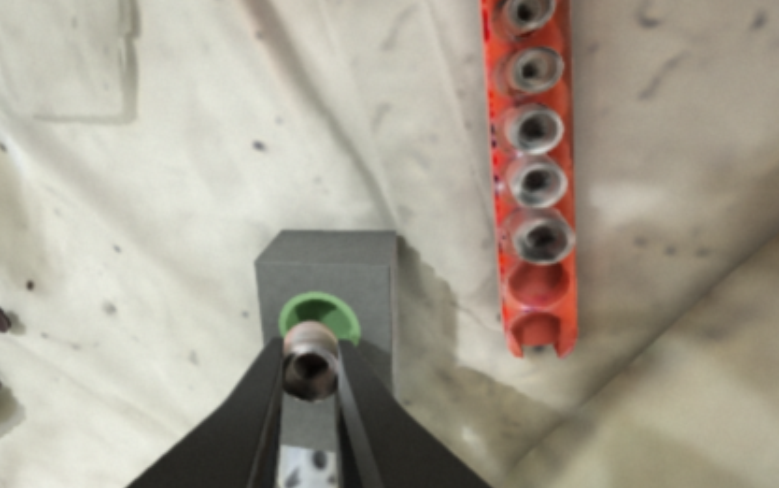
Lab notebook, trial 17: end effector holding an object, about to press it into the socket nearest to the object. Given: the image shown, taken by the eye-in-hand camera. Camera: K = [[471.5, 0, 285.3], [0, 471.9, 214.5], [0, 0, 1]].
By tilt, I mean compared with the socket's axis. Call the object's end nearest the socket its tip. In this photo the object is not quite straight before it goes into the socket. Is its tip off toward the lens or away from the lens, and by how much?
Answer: Away from the lens, 17°
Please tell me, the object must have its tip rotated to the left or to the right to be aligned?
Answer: To the right.
